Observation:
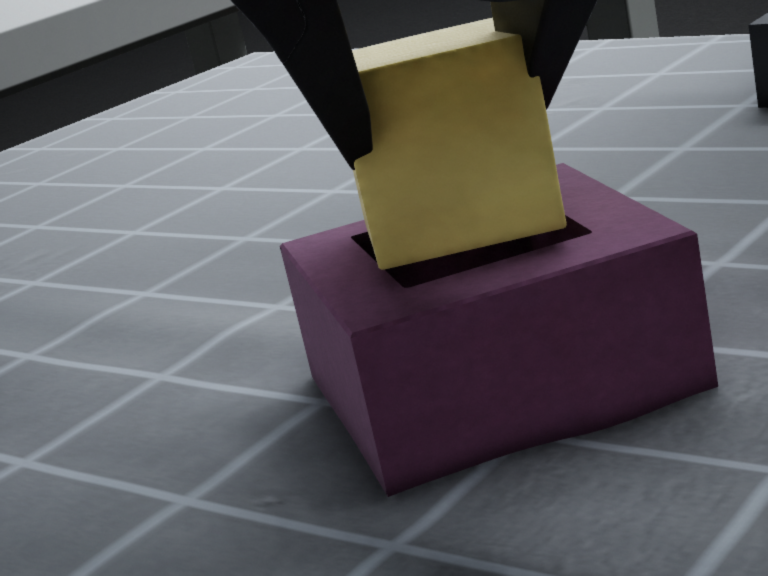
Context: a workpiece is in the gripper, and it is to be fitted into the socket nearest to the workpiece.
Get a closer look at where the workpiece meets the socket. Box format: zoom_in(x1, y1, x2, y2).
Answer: zoom_in(220, 0, 690, 470)
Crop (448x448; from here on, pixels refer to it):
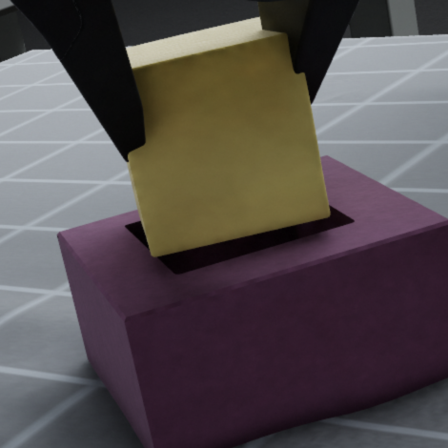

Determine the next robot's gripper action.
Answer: Tilt the workpiece's back end 2.7° toward the camera, pivoting on its leading end. Twist it 11.2° counterclockwise, as seen from its back end. Move the workpiece 0.6 mm right. Then guide it straight in.

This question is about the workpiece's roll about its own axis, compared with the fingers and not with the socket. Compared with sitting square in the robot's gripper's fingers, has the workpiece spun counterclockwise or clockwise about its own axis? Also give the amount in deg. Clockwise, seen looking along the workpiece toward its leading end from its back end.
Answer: clockwise, 9.3°

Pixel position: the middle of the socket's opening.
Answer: [234, 223]

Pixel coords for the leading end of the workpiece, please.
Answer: [229, 215]

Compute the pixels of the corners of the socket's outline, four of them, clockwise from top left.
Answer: [124, 225], [286, 178], [356, 221], [173, 276]

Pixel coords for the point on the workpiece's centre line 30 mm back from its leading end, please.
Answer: [197, 65]

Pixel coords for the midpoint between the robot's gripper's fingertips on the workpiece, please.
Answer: [218, 115]

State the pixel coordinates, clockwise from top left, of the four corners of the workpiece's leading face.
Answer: [138, 213], [299, 176], [331, 217], [149, 259]

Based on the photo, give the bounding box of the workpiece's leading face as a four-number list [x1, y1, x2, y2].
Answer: [138, 176, 331, 259]

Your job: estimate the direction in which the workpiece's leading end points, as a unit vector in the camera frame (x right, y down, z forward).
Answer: [0.21, 0.93, 0.29]

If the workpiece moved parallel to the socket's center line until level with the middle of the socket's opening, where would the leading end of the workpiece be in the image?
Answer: [231, 224]
